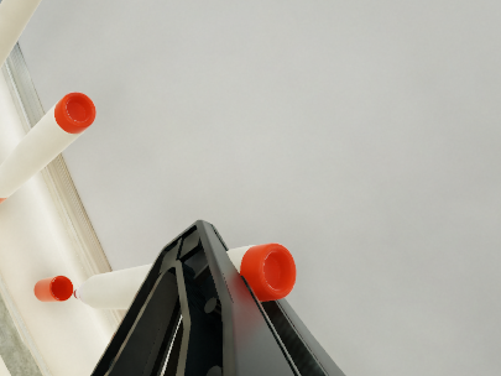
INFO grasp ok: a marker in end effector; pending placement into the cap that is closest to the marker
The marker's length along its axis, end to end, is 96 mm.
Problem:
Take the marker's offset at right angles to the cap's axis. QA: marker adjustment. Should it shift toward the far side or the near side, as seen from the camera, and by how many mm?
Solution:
Far side, 3.6 mm

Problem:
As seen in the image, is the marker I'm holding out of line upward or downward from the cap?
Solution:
downward
